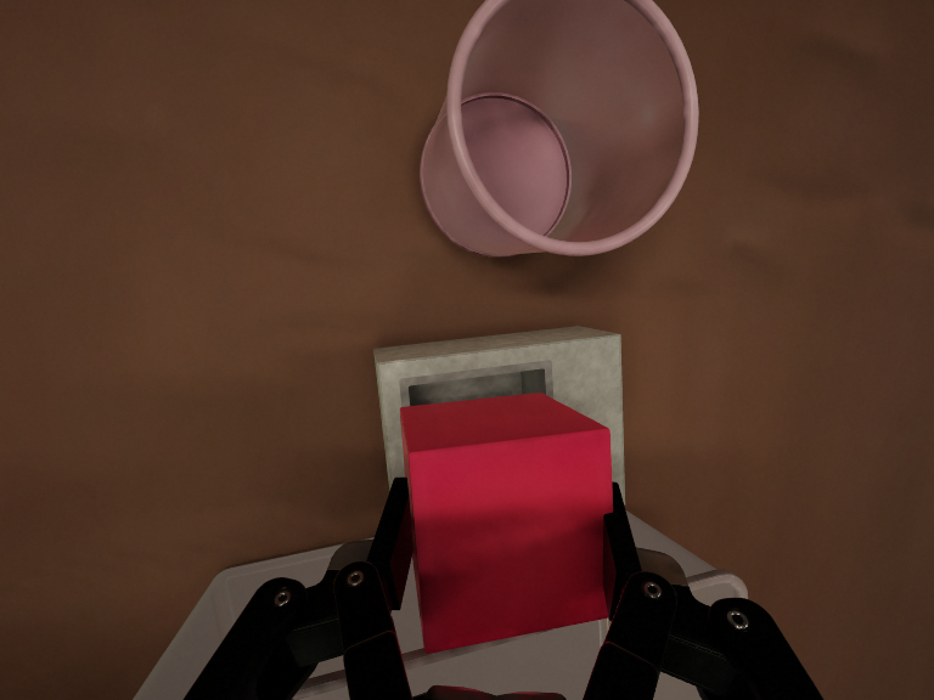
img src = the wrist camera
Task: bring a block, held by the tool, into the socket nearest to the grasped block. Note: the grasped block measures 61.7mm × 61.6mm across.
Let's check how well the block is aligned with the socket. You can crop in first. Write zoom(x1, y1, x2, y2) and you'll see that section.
zoom(340, 290, 660, 610)
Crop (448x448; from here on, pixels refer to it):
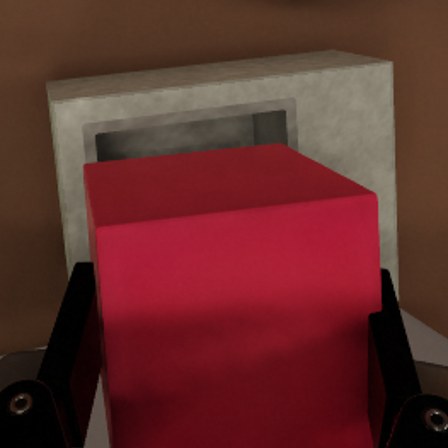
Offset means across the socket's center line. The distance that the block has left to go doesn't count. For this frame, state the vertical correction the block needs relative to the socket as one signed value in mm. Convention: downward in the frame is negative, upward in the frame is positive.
+4.8 mm
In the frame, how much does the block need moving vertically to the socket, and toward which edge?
4.8 mm, toward the top edge
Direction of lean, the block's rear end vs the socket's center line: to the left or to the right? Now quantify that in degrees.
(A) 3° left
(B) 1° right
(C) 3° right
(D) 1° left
A
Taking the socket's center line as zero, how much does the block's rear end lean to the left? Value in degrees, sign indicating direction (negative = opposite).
3
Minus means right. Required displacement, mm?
-7.6 mm
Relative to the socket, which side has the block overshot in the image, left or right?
Left
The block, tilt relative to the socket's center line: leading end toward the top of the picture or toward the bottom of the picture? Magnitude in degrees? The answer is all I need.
down, 3°
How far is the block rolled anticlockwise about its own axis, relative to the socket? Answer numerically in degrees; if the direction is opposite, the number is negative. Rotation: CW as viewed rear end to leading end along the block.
-1
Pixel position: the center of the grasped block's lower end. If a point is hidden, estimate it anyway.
(191, 251)
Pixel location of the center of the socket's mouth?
(200, 215)
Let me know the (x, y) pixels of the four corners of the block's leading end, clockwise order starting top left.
(82, 163), (282, 142), (292, 332), (98, 362)
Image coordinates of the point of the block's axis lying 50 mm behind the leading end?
(235, 324)
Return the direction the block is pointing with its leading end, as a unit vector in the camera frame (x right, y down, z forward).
[-0.18, -0.09, 0.98]
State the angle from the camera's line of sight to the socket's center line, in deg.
25°
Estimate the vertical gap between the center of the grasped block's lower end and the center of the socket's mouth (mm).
17.2 mm
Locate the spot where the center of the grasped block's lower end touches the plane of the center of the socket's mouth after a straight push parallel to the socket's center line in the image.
(178, 231)
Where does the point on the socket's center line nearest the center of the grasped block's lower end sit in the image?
(215, 234)
